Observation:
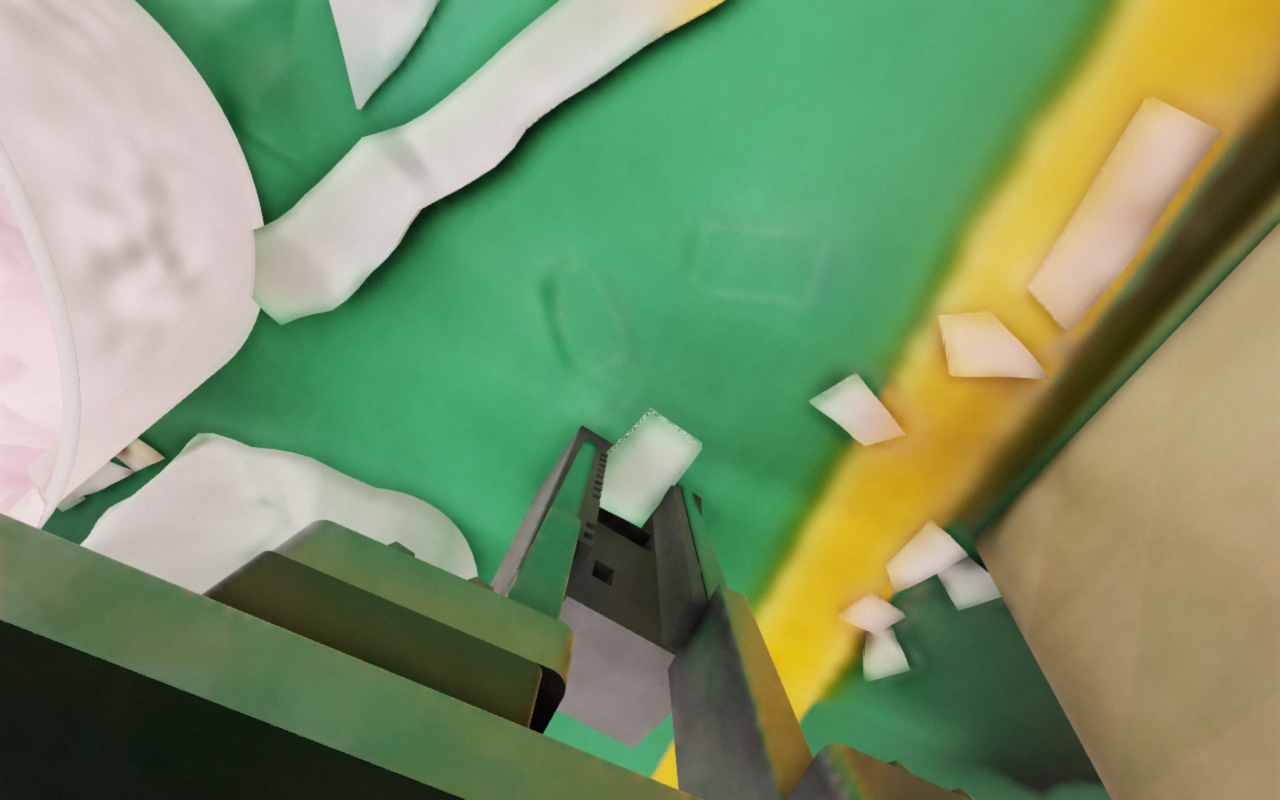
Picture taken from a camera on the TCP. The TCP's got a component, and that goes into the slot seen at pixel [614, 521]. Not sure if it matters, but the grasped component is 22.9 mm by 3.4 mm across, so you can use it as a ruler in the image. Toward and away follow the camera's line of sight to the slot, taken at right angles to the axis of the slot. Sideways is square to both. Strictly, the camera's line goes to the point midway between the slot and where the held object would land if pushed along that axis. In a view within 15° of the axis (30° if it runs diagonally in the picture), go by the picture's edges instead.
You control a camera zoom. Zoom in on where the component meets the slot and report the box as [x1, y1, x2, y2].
[480, 370, 740, 630]
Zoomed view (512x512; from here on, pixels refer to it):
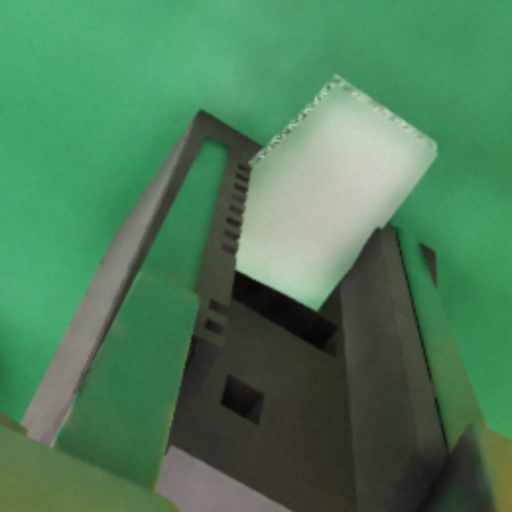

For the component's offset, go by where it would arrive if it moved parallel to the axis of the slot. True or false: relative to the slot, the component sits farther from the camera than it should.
False

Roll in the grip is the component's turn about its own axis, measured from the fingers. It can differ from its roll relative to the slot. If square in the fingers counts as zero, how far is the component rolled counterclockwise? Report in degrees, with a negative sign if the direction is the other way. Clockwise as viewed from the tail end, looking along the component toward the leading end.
7

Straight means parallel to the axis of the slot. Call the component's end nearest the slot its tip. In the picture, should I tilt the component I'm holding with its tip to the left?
No

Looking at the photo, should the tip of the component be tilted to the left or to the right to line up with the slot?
To the right.

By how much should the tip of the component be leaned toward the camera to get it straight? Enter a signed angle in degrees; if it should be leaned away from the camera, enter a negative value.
3°

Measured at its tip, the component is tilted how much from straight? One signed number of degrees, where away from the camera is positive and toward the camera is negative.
+3°

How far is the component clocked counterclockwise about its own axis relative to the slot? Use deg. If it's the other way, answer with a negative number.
7

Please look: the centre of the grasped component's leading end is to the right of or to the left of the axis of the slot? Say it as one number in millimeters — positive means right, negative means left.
-4.1
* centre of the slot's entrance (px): [264, 298]
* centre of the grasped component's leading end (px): [252, 271]
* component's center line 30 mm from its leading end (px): [372, 136]
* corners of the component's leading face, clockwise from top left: [188, 229], [316, 297], [315, 312], [185, 243]
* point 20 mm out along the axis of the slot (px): [332, 212]
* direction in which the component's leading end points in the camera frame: [-0.57, 0.71, 0.42]
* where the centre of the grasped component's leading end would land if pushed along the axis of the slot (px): [220, 313]
